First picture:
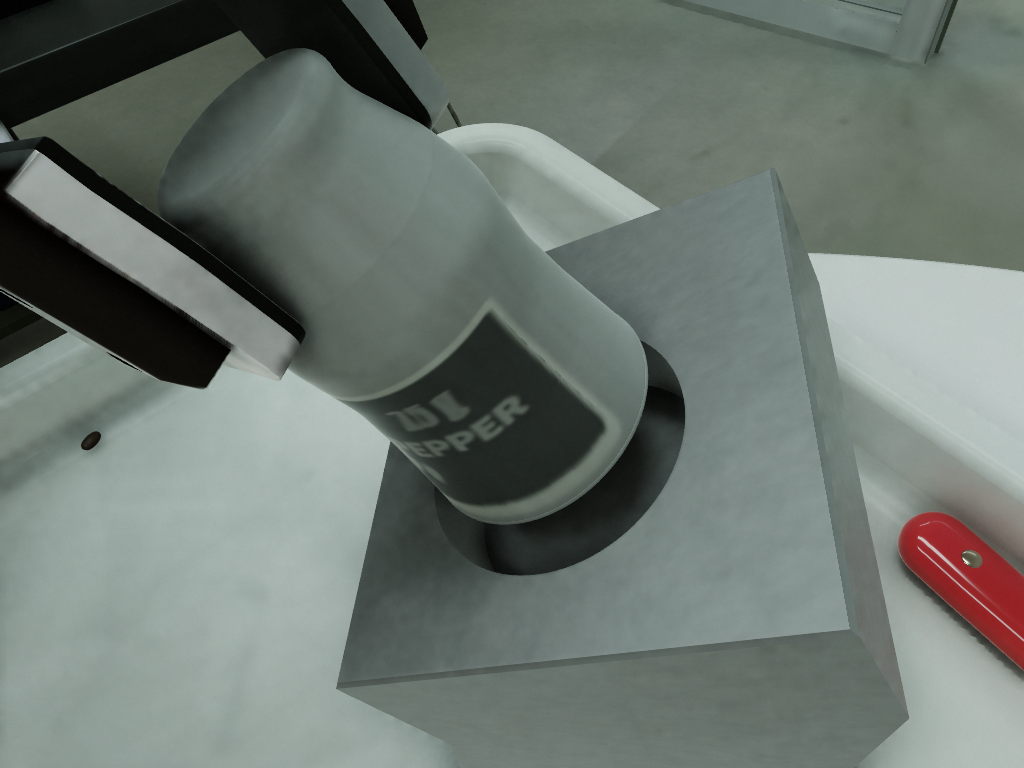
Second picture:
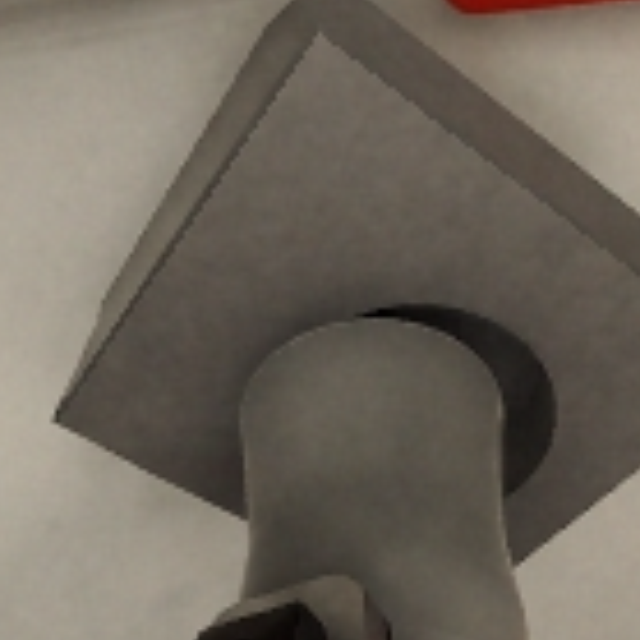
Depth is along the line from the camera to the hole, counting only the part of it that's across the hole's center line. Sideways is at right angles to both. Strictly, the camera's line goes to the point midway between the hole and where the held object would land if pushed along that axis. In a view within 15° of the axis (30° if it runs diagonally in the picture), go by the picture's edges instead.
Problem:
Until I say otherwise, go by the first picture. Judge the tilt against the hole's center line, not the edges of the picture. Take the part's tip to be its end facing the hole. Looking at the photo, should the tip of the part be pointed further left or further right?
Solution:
It should be pointed further left.
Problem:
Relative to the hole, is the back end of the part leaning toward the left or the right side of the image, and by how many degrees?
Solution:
Toward the left side, 4 degrees
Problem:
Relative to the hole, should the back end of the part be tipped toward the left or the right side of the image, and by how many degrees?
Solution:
Toward the right side, 4 degrees
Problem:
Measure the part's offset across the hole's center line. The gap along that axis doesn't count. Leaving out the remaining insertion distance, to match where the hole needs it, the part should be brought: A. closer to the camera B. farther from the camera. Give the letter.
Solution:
A
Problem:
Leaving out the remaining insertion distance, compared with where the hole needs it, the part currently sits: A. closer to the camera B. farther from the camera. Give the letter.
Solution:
B
